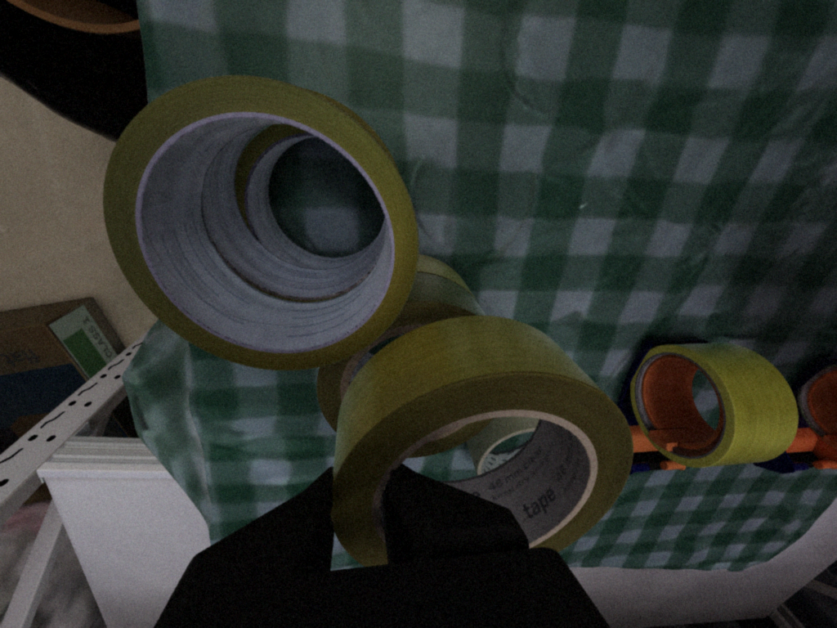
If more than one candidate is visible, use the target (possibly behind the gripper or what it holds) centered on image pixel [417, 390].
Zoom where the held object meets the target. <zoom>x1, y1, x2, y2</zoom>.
<zoom>140, 138, 630, 628</zoom>
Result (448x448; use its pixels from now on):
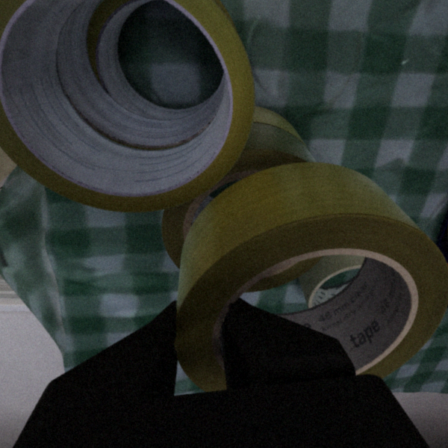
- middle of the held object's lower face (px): (293, 260)
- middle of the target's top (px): (253, 230)
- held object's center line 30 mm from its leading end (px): (311, 310)
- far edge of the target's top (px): (269, 289)
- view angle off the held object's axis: 47°
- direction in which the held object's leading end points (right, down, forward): [-0.14, -0.44, 0.89]
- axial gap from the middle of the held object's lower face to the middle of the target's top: 33.1 mm
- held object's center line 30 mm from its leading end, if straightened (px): (309, 311)
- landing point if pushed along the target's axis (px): (280, 220)
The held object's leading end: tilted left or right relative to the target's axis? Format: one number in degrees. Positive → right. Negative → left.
-1
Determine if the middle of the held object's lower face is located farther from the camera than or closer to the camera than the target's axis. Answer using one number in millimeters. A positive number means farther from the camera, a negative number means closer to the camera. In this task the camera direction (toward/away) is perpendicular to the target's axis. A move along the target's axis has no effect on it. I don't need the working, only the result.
-2.3
